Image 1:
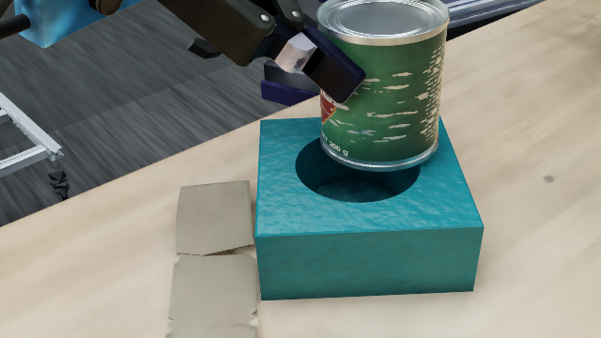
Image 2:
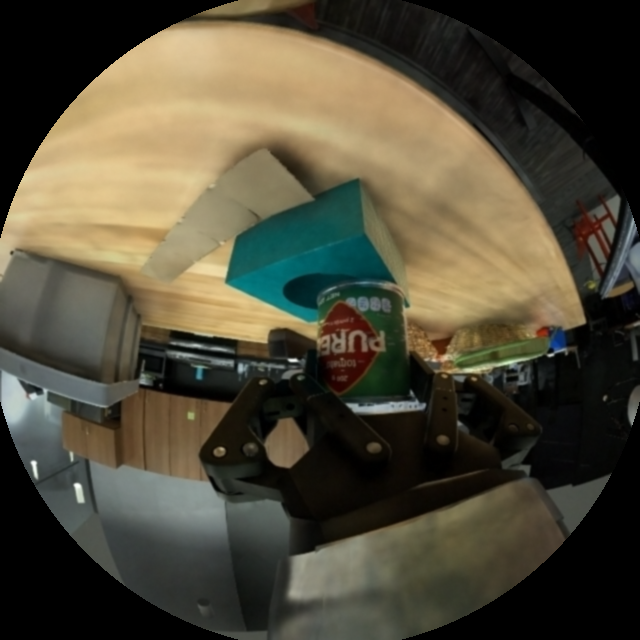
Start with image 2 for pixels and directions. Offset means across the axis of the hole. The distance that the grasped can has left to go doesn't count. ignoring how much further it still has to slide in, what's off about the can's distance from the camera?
it's too far
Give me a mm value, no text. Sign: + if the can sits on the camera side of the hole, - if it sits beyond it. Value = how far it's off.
-3.6
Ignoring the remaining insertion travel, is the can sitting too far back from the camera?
Yes.
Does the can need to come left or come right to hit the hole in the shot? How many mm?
Left, 25.1 mm
